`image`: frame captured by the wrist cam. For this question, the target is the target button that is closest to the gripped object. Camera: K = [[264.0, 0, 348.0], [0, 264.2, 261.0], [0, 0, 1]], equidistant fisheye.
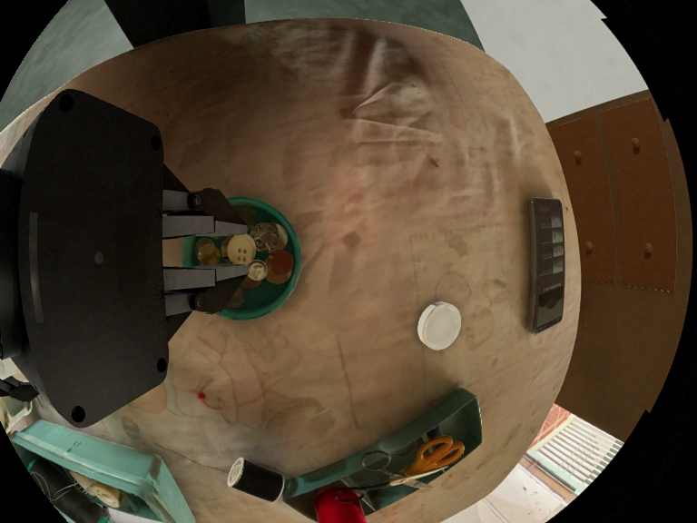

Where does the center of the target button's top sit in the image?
(235, 250)
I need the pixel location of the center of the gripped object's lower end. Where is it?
(242, 249)
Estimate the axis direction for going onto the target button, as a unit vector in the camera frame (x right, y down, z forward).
[-0.26, -0.06, 0.96]
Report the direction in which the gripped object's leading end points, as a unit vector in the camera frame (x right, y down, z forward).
[-0.05, -0.05, 1.00]
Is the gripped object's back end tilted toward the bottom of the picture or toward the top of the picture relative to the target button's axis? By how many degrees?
Unclear from this view: somewhere between 20 degrees up and 22 degrees down. A closer look or another angle would help.
